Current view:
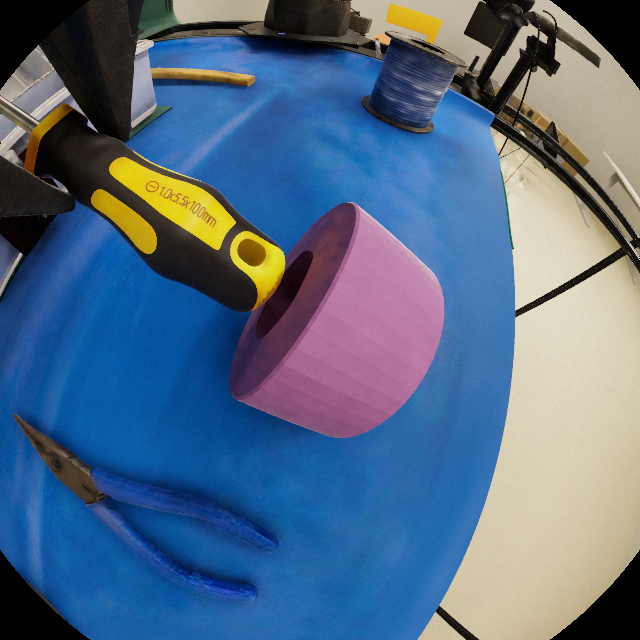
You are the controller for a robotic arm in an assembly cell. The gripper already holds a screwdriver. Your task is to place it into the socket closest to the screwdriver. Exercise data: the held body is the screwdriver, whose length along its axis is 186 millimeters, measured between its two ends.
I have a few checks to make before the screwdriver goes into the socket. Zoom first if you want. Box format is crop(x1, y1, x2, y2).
crop(40, 50, 360, 370)
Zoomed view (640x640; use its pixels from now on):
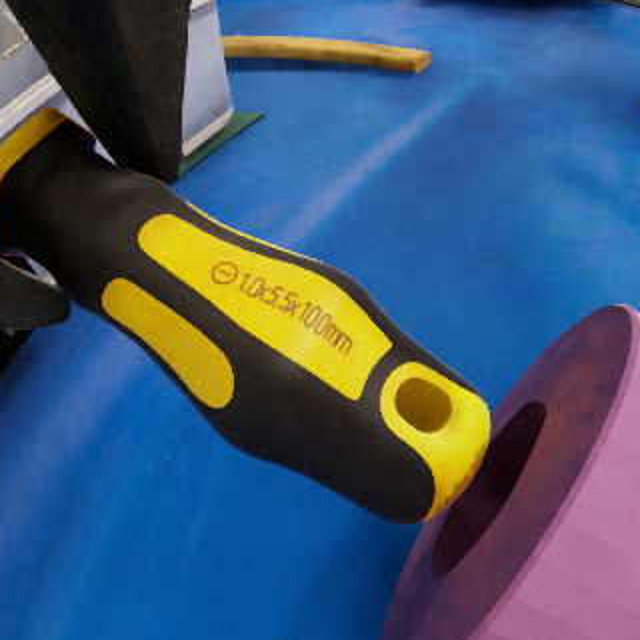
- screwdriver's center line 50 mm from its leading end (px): (186, 287)
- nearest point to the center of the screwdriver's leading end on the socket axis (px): (469, 476)
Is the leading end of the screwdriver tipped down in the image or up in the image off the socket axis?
down
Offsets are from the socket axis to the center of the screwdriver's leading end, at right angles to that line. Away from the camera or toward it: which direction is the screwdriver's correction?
Toward the camera.
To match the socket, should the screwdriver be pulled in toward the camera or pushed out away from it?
Pulled in
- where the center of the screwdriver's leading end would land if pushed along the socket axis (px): (477, 485)
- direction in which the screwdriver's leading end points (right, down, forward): [0.70, 0.48, 0.53]
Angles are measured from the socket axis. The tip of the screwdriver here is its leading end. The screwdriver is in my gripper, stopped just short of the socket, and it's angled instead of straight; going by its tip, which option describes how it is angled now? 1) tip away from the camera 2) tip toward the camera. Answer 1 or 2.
1
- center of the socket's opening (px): (483, 485)
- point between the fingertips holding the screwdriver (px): (111, 243)
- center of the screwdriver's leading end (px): (463, 477)
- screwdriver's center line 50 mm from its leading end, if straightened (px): (192, 311)
